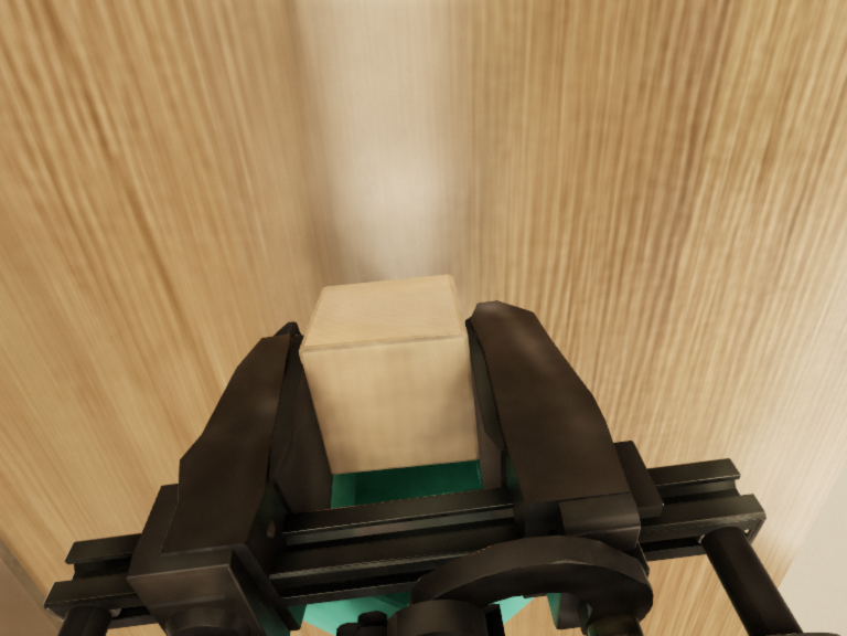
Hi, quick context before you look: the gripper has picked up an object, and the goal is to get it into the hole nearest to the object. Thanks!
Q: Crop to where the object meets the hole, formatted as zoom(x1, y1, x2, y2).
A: zoom(230, 270, 580, 620)
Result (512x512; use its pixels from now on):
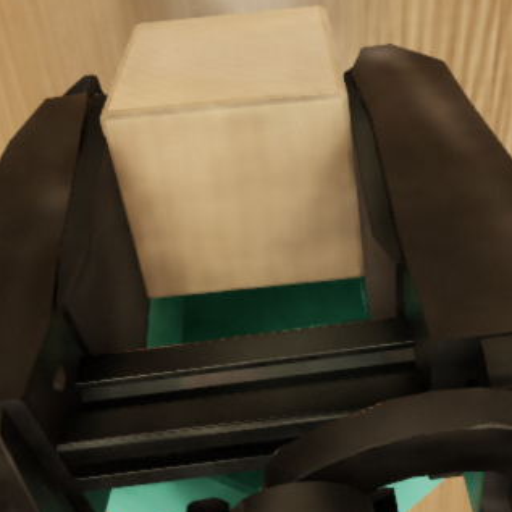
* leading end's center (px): (256, 225)
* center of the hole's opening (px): (251, 255)
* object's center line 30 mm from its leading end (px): (229, 49)
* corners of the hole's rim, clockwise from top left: (160, 208), (340, 175), (367, 315), (141, 354)
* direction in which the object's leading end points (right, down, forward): [0.11, 0.91, 0.41]
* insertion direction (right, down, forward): [0.18, 0.84, 0.51]
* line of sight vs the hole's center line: 46°
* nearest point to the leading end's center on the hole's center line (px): (245, 235)
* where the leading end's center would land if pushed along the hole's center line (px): (261, 246)
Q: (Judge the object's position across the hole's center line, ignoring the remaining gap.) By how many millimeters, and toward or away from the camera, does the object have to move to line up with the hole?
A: 1.3 mm toward the camera.
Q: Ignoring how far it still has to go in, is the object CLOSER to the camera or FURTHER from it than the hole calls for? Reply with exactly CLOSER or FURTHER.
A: FURTHER
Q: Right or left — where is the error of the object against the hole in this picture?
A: Right
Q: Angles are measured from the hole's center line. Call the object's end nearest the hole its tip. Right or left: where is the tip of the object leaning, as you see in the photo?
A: left
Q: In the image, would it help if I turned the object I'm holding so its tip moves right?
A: Yes
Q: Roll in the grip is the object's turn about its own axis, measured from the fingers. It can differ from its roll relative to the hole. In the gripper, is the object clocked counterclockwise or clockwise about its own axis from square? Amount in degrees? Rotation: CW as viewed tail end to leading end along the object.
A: clockwise, 1°
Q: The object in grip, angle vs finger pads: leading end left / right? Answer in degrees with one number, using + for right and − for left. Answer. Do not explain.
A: -1
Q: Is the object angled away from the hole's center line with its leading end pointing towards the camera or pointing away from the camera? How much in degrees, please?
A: towards, 6°
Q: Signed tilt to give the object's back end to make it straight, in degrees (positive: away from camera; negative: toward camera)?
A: -6°
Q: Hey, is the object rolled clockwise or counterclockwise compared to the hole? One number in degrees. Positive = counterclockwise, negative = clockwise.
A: -1
